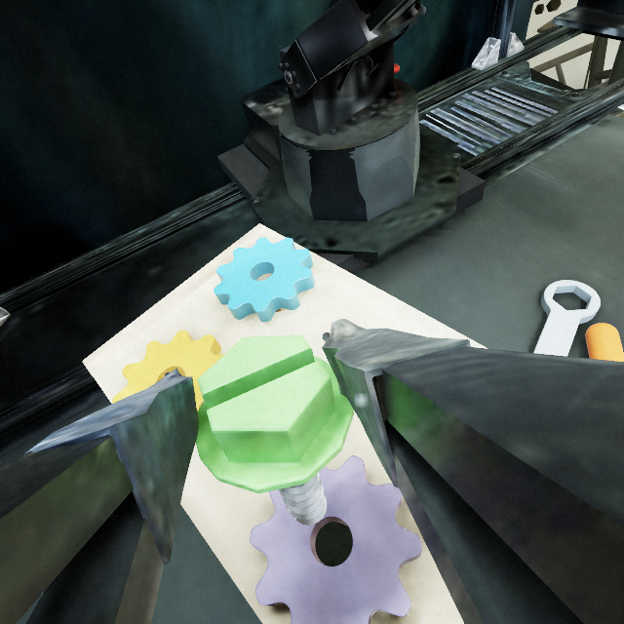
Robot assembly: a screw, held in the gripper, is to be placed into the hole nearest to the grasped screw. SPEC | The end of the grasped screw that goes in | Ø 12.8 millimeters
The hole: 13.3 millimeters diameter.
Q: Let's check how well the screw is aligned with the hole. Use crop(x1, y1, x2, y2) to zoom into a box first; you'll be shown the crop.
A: crop(210, 370, 410, 570)
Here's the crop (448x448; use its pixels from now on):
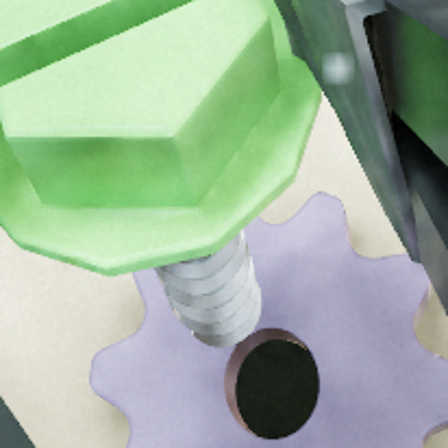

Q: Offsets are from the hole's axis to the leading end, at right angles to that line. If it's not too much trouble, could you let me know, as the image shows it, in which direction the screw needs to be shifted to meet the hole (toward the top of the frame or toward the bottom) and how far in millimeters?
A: Toward the bottom of the frame, 7.5 mm

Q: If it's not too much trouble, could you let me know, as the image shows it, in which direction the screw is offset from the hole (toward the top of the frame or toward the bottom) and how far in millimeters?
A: Toward the top of the frame, 7.5 mm

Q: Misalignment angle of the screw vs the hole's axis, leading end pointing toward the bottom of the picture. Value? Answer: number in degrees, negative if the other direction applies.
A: 12

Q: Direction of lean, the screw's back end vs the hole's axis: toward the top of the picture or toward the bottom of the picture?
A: up
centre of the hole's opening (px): (271, 381)
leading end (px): (222, 304)
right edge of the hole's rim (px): (319, 380)
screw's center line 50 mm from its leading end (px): (144, 81)
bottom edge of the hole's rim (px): (272, 439)
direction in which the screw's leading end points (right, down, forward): [0.14, 0.75, 0.64]
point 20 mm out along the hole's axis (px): (244, 358)

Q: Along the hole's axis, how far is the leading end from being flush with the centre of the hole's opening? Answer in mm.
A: Unclear from nearly end-on: probably 7 to 22 mm. A look from the side would settle it.
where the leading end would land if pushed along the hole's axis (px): (240, 323)
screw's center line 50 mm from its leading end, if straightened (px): (106, 184)
